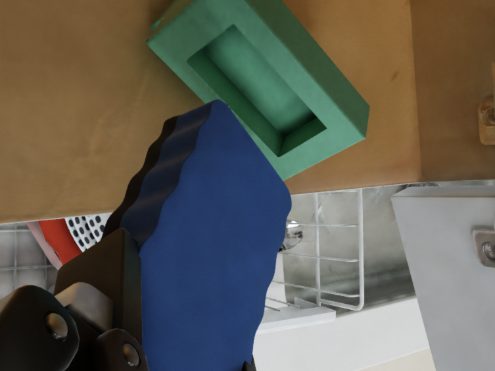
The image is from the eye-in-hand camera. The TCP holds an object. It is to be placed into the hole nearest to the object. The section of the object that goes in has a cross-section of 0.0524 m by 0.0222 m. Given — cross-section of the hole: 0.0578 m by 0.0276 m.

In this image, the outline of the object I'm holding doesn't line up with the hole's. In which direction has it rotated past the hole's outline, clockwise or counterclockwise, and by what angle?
Clockwise, 10°.
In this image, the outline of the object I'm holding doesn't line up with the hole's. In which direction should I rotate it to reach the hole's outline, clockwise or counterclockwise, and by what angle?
Counterclockwise, 10°.
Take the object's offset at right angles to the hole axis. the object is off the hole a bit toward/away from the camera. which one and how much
away, 3.9 mm
